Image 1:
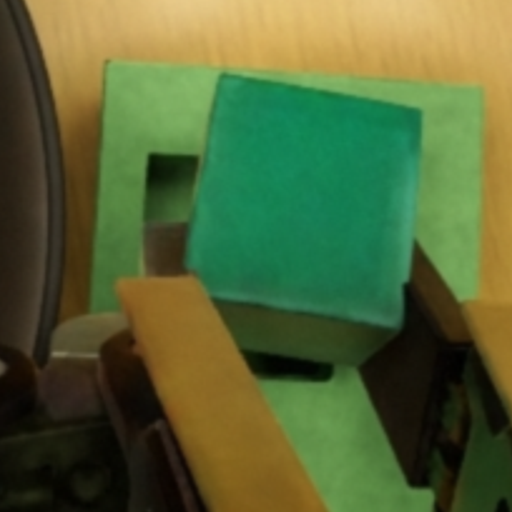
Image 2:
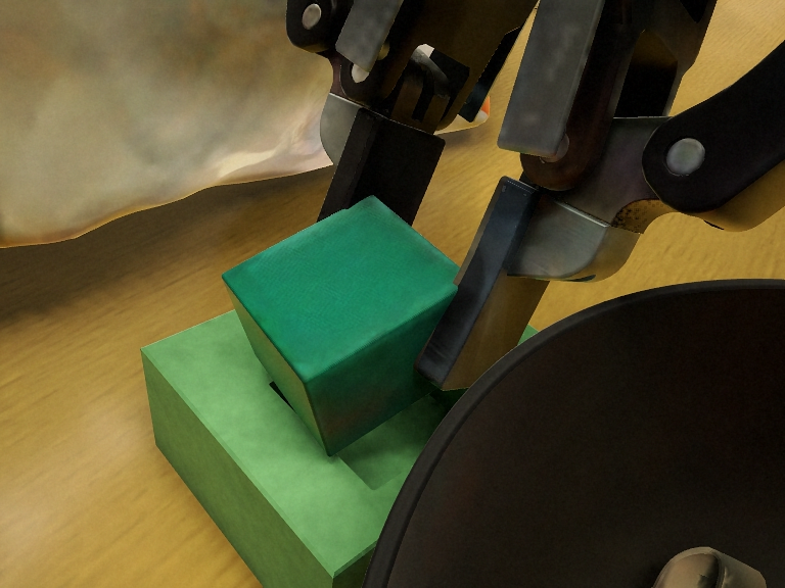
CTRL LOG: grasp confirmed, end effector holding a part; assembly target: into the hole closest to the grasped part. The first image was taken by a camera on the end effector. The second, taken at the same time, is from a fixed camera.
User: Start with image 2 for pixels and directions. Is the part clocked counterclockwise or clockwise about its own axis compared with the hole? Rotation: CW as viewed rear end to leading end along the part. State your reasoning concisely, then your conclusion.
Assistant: Across its leading end, its midline runs from (289, 404) to (430, 317)
Matched to the hole, that would run from (295, 411) to (423, 311)
So it's rolled about 7° clockwise
=> Clockwise
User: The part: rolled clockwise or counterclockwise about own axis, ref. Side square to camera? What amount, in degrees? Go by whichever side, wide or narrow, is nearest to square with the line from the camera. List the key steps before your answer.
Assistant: Across its leading end, its midline runs from (289, 404) to (430, 317)
Square to the camera, that would run from (279, 377) to (445, 340)
So it's rolled about 23° counterclockwise
=> Counterclockwise, 23°
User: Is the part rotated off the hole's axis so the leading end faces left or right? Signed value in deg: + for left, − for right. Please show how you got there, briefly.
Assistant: Leading end at (362, 358)
20 mm back along its center line: (348, 292)
If it were straight, that would be at (372, 279)
The difference has a component of 21.2 px left
At about 5.51 px/mm, that's 21.2 / 5.51 = 3.8 mm
Its rear end leans asin(3.8 / 20) = 11° that way, so its leading end points right
=> -11
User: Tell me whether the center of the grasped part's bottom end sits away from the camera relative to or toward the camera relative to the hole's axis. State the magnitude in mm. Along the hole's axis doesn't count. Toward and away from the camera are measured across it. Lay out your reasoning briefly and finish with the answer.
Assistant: Leading end at (362, 358), hole at (387, 392)
Gap along the axis ≈ 7.1 mm
Pushed straight in, it lands at (360, 383)
Its miss has a component of 5.3 px away from the camera
Scale that way ≈ 3.48 px/mm
Offset = 5.3 / 3.48 = 1.5 mm
=> Away, 1.5 mm
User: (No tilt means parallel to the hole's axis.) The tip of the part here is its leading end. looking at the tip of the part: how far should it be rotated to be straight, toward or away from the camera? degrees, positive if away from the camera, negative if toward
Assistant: -11°
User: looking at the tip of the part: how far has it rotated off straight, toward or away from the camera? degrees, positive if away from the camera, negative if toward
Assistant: +11°
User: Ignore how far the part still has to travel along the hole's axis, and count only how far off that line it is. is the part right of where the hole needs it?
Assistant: no
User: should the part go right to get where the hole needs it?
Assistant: yes
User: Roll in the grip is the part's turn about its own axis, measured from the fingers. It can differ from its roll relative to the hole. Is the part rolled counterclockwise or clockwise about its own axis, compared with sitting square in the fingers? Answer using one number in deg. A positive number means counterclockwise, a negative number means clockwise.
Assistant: -9
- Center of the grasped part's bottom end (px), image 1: (279, 250)
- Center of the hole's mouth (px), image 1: (240, 268)
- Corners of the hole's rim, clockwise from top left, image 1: (144, 151), (345, 164), (333, 384), (131, 373)
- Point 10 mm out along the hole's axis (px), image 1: (246, 266)
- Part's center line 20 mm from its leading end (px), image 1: (301, 207)
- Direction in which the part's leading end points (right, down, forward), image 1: [0.03, 0.34, 0.94]
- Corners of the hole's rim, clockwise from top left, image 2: (266, 383), (397, 317), (506, 402), (374, 493)
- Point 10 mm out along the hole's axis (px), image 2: (393, 357)
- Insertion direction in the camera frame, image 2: [-0.11, 0.79, 0.61]
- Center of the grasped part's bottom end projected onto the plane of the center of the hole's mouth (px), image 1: (273, 252)
